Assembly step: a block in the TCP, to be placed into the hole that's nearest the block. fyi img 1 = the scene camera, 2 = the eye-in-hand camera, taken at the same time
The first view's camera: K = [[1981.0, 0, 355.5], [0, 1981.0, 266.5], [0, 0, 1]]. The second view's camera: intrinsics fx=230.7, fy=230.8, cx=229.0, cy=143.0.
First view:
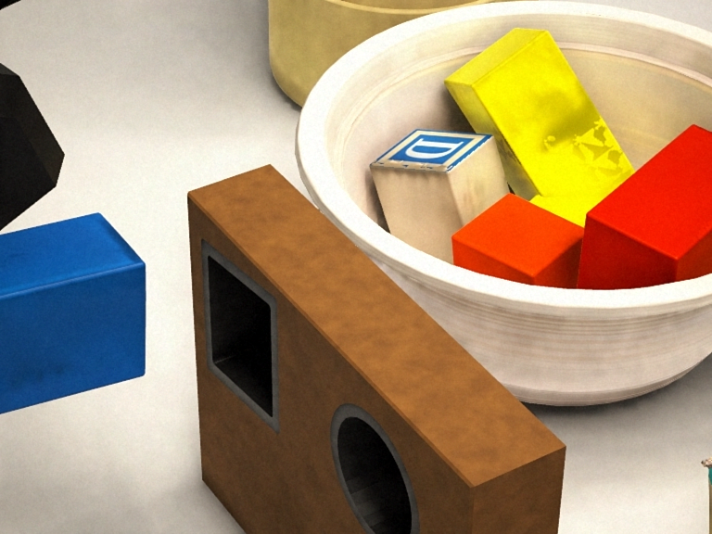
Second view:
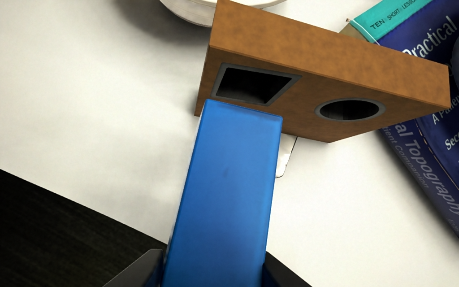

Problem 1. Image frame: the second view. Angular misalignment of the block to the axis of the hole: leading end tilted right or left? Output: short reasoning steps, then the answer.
Leading end at [233, 120]
50 mm back along its center line: [208, 244]
If it were straight, that would be at [216, 244]
The difference has a component of 7.1 px left
At about 2.67 px/mm, that's 7.1 / 2.67 = 2.7 mm
Its tail end leans asin(2.7 / 50) = 3° that way, so its leading end points right
Answer: Right
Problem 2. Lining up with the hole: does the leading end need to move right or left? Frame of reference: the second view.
Right
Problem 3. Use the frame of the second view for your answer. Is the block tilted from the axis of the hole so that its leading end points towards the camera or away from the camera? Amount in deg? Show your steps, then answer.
Leading end at [233, 120]
50 mm back along its center line: [208, 244]
If it were straight, that would be at [216, 244]
The difference has a component of 2.4 px towards the camera
At about 0.6 px/mm, that's 2.4 / 0.6 = 4.0 mm
Its tail end leans asin(4.0 / 50) = 5° that way, so its leading end points away from the camera
Answer: Away, 5°
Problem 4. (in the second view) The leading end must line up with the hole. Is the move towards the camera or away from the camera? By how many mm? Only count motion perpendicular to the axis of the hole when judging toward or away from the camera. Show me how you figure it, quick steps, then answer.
The second view: leading end at [233, 120], hole at [249, 88]
The first view: leading end at [125, 292], hole at [240, 335]
Let g be the gap along the axis, d the offset away from the second view's camera, and s the offset to the right in the second view
s ≈ -5.0 mm
In the second view it looks 14.2 mm out along the axis: 0.9 g + 0.44 d + 0.01 s = 14.2
In the first view it looks -19.0 mm across the axis (down is positive): 0.86 d + 0.5 s = -19.0
Solving: g = 25.2 mm, d = -19.2 mm
Answer: Away, 19.2 mm
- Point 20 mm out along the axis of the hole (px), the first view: [166, 363]
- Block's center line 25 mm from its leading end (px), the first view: [23, 317]
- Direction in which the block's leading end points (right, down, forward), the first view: [0.88, -0.22, 0.42]
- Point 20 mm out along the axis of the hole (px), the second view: [244, 123]
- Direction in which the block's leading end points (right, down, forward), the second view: [0.19, -0.94, 0.29]
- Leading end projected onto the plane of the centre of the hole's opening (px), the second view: [241, 67]
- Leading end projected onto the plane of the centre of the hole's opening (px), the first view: [219, 258]
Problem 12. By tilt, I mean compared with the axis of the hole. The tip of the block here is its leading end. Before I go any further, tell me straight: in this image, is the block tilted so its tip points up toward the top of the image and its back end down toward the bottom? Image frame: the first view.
No
